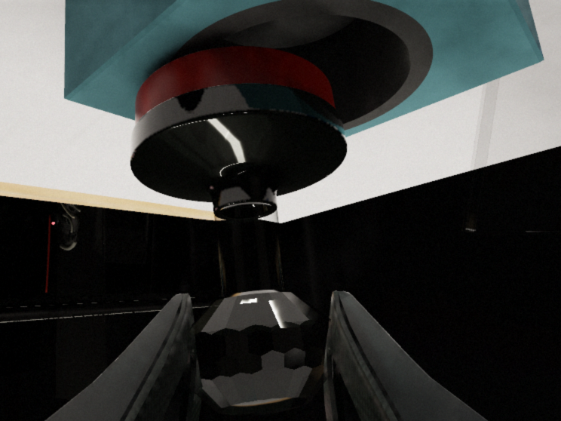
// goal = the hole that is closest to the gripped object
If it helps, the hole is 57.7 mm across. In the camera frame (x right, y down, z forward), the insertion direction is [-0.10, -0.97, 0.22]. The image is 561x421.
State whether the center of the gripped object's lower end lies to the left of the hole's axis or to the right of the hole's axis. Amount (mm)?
16.2 mm left
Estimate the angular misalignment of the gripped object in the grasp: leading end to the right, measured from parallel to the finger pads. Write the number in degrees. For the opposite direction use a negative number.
-5
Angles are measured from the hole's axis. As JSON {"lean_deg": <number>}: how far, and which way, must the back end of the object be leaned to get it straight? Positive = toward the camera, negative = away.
{"lean_deg": -4}
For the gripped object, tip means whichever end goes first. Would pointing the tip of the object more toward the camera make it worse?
No
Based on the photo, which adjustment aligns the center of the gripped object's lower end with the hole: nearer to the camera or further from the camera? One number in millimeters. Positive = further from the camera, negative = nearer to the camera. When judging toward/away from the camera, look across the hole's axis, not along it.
1.6
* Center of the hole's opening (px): [296, 90]
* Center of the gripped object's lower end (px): [236, 110]
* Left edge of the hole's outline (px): [187, 101]
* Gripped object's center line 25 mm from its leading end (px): [244, 202]
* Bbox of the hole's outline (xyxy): [185, 14, 410, 135]
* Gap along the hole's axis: 4.7 mm
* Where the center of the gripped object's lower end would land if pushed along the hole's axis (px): [234, 93]
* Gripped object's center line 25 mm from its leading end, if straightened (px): [243, 204]
